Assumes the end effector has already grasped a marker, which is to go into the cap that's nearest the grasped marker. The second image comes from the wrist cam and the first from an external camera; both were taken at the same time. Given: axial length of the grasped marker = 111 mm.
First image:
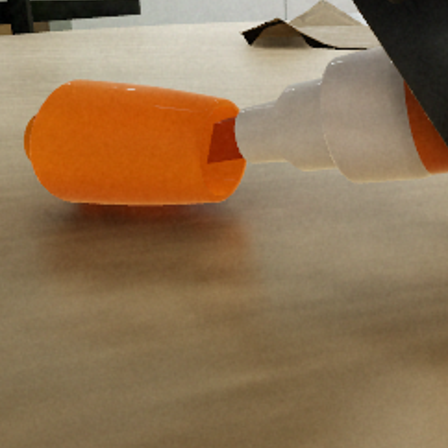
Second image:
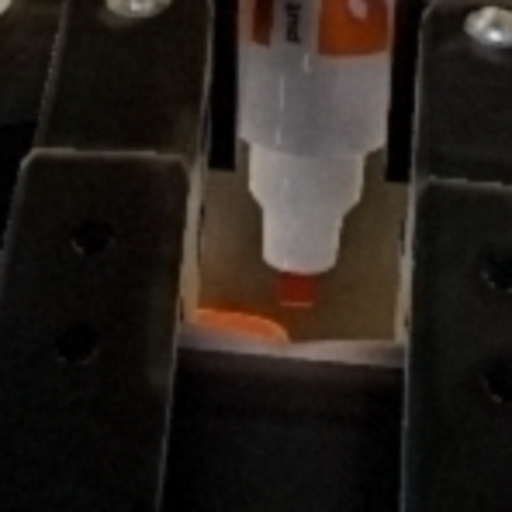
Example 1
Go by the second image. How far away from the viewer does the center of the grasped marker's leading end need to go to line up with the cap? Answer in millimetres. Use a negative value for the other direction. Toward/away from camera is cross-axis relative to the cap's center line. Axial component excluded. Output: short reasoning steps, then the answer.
The second image: leading end at (295, 311), cap at (215, 327)
The first image: leading end at (210, 149), cap at (224, 150)
Let g be the gap along the axis, d the offset away from the second image's camera, and s the offset to the right in the second image
s ≈ 8.0 mm
In the second image it looks 2.1 mm out along the axis: 0.98 g + 0.22 d = 2.1
In the first image it looks 0.0 mm across the axis (down is positive): 0.96 d + 0.29 s = 0.0
Solving: g = 2.7 mm, d = -2.4 mm
So: 2.4

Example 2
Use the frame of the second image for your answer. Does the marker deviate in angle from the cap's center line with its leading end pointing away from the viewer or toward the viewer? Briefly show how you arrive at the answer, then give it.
If it were straight, the marker would be seen about 78° from end-on
It's seen about 66° from end-on
Its back end leans 78 - 66 = 12° toward the viewer, so its leading end points away from the viewer
So: away
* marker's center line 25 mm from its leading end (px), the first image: (392, 121)
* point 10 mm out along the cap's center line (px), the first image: (290, 154)
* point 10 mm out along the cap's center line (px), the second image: (223, 226)
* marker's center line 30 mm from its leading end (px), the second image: (317, 23)
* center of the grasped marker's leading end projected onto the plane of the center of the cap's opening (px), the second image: (293, 339)
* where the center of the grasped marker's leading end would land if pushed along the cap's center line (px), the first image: (191, 148)
